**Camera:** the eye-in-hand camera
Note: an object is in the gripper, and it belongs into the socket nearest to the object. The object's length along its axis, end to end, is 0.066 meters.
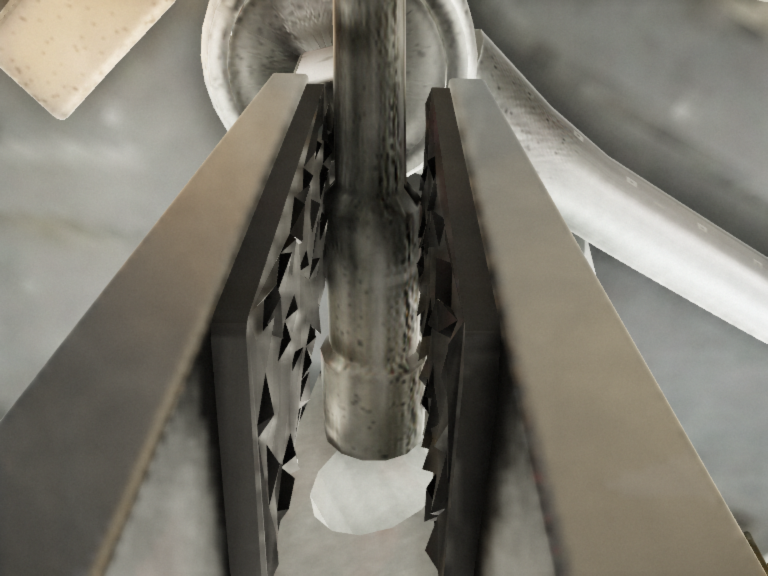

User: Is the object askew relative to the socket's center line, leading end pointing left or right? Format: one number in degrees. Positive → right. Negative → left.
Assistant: -18
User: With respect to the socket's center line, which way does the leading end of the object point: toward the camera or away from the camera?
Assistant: Away
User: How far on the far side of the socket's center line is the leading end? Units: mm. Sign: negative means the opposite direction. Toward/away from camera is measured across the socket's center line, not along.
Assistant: 4
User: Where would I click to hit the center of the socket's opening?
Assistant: (376, 478)
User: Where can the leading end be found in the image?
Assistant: (373, 427)
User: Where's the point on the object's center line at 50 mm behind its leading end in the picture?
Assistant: (370, 61)
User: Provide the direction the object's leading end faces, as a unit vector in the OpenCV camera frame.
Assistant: [0.00, 0.84, 0.55]
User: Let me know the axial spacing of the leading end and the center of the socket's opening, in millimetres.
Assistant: 5 mm
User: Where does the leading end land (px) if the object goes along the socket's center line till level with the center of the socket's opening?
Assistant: (386, 453)
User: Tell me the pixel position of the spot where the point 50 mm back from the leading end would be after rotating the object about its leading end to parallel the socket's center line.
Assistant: (210, 87)
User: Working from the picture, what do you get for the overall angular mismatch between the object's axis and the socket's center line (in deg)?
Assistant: 19 degrees
